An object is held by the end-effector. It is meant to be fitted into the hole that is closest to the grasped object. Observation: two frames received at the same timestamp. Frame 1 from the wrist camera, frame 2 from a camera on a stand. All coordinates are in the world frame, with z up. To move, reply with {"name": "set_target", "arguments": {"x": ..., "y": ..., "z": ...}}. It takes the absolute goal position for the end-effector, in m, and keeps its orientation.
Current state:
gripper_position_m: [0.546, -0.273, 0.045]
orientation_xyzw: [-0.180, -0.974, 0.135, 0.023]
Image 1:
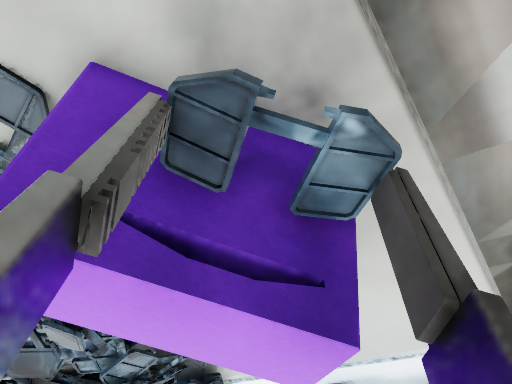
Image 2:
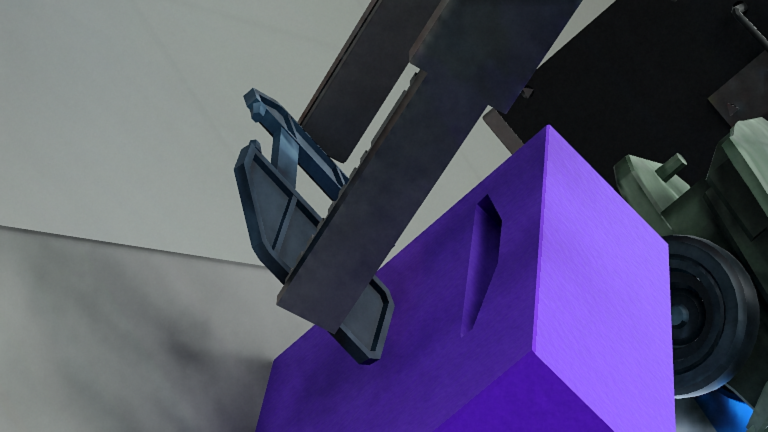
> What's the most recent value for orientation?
[-0.180, -0.974, 0.135, 0.023]
